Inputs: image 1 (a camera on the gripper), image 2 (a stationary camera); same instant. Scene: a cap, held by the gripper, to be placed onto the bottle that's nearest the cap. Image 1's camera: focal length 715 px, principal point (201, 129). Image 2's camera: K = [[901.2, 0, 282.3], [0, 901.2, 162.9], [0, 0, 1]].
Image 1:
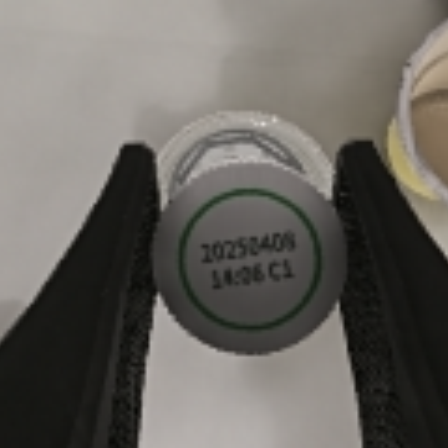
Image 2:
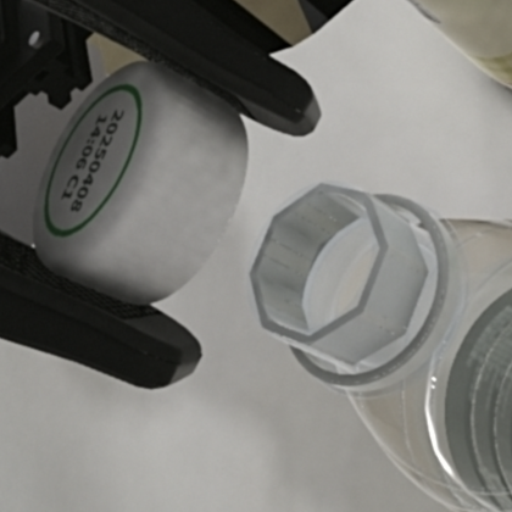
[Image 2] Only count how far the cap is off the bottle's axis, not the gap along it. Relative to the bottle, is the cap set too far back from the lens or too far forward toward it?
Too far back from the lens, 10.0 mm.
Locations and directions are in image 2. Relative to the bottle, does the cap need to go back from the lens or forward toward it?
Forward toward the lens, 10.0 mm.
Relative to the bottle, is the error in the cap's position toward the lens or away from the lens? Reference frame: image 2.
Away from the lens
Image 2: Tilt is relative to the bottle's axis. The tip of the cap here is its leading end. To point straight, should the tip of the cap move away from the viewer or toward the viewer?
away
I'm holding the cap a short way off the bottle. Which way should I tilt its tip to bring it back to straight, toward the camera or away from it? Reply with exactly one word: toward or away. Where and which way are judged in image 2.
away
